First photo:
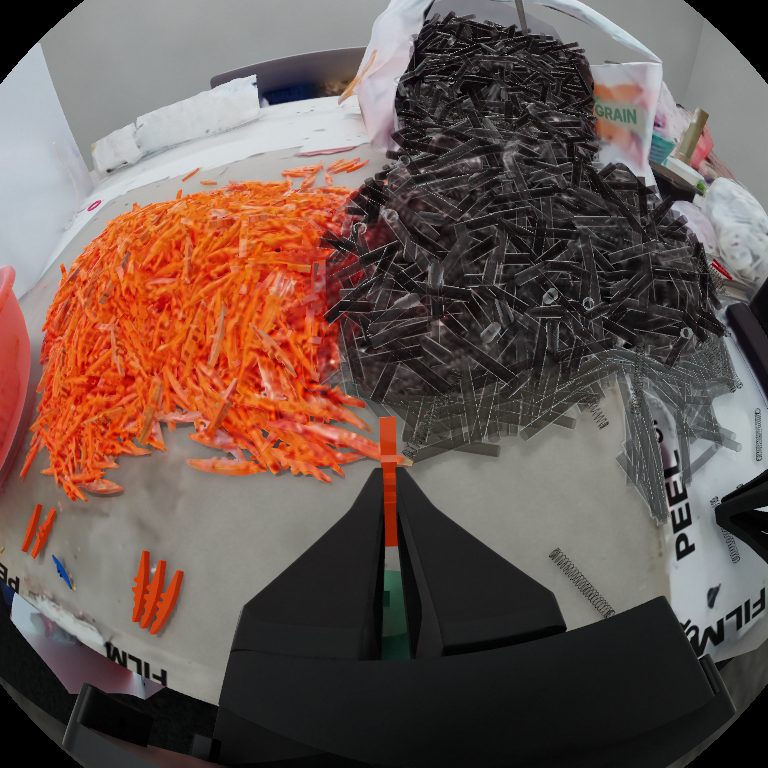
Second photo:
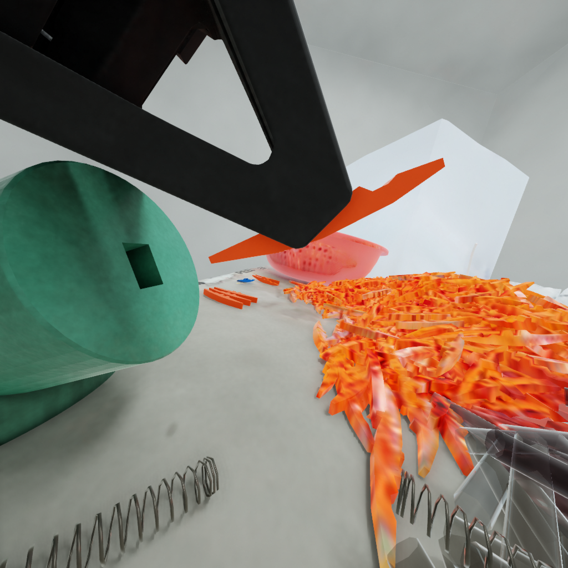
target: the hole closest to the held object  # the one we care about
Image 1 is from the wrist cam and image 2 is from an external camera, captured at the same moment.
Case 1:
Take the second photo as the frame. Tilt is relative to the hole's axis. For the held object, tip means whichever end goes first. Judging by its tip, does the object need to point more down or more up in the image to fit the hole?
up
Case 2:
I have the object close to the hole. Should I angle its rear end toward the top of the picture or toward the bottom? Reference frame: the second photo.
Bottom
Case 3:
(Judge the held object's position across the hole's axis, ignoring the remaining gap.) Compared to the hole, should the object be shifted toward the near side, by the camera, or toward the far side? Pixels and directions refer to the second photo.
Toward the far side, 5.8 mm.
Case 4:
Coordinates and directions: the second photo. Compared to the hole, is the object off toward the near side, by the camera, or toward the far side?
Toward the near side, 5.8 mm.
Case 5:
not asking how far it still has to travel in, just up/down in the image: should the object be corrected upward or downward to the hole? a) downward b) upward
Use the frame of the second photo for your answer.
b
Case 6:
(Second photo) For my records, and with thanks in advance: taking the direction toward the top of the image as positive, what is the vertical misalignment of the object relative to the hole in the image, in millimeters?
-3.8 mm
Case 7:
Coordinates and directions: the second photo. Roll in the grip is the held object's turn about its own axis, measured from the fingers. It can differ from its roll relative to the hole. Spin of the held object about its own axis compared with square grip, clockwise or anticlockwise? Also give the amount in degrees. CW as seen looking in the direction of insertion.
0°
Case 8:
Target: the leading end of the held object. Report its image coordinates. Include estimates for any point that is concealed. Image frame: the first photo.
(391, 545)
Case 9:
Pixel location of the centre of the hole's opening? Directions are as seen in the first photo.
(378, 598)
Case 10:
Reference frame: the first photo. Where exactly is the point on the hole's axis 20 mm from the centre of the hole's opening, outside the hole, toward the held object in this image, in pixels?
(376, 553)
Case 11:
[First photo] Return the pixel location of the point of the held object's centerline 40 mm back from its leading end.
(388, 441)
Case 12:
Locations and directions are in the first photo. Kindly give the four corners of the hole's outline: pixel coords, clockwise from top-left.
(368, 590), (389, 590), (389, 606), (366, 606)
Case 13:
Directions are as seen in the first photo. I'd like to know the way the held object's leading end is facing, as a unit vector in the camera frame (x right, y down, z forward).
[0.03, 1.00, 0.05]
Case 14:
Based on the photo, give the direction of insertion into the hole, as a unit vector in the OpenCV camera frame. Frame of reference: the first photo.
[0.03, 1.00, -0.06]
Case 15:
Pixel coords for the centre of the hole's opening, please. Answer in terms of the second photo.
(144, 265)
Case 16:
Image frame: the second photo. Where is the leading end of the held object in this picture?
(215, 260)
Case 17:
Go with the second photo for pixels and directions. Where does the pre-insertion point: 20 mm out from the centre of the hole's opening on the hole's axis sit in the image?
(214, 243)
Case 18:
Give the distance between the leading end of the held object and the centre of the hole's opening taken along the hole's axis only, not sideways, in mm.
20.9 mm
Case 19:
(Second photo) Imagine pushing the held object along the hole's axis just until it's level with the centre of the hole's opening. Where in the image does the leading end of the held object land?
(134, 285)
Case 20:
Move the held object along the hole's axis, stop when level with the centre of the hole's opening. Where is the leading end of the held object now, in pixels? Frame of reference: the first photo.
(392, 592)
